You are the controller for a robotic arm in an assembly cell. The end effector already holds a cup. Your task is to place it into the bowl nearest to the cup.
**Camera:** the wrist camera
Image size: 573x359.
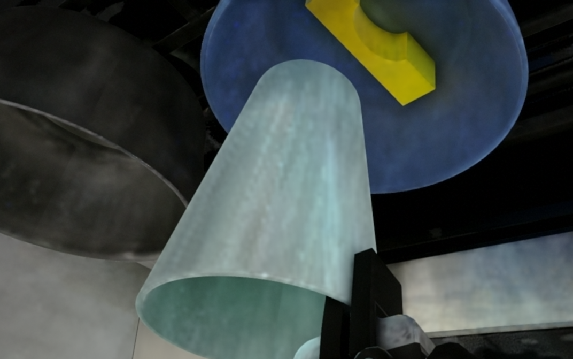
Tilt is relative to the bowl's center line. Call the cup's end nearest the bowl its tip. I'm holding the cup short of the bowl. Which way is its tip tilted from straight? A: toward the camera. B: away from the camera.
B
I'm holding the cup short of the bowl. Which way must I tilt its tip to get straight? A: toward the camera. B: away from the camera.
A
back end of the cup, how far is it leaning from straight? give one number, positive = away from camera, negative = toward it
-6°
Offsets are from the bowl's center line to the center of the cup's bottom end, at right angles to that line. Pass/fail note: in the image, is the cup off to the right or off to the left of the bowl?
Off to the left
